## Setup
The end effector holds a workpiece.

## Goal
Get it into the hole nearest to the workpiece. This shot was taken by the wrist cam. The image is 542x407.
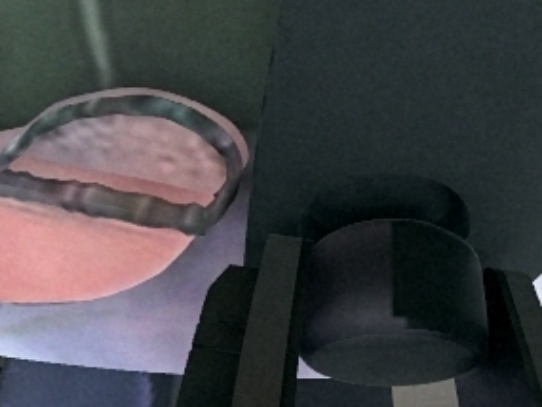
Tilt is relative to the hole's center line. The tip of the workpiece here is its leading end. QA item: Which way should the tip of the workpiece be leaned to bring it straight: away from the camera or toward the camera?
The tip should be leaned 2° away from the camera.

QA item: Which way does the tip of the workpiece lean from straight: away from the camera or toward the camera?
The tip leans 2° toward the camera.

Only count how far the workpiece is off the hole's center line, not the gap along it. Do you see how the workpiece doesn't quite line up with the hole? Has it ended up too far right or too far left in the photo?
It's ended up too far right.
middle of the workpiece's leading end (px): (392, 266)
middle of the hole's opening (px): (384, 235)
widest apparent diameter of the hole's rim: 173 px
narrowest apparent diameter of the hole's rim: 108 px
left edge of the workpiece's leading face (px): (308, 268)
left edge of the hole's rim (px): (299, 243)
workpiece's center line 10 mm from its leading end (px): (392, 319)
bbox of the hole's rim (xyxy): [298, 172, 470, 280]
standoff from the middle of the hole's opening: 6.6 mm
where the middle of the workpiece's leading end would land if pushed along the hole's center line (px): (389, 235)
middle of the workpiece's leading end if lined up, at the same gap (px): (387, 265)
